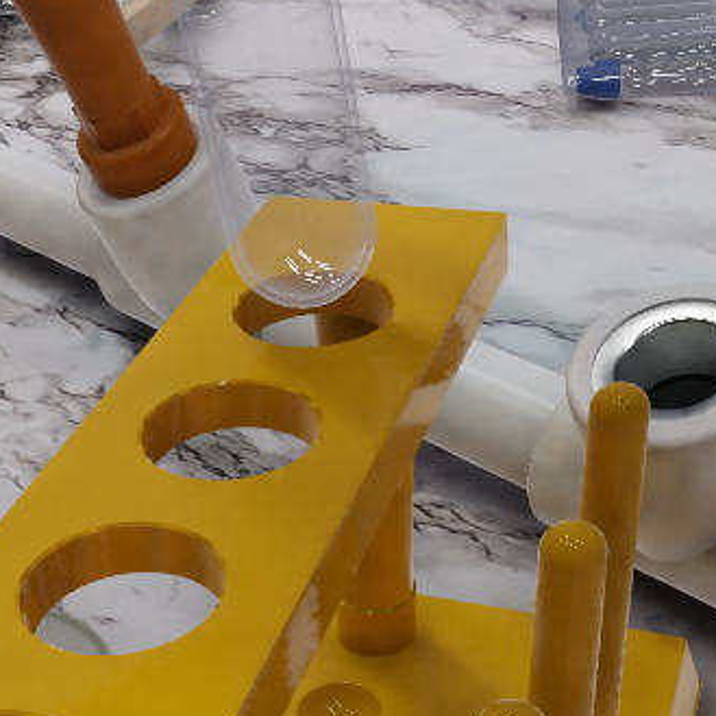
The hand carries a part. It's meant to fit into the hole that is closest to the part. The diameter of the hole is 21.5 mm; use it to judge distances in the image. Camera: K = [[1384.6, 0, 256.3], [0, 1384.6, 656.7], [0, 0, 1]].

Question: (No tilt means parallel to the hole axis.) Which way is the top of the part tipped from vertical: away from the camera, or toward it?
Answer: away

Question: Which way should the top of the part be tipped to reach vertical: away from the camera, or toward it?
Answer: toward

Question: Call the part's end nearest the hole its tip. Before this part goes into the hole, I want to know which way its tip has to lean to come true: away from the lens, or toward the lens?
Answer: Away from the lens

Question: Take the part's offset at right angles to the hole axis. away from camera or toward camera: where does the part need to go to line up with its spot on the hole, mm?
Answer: away from camera, 5.9 mm

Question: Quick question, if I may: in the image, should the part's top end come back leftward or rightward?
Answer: It should come back 7.5° rightward.

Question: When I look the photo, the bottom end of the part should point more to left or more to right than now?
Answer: left
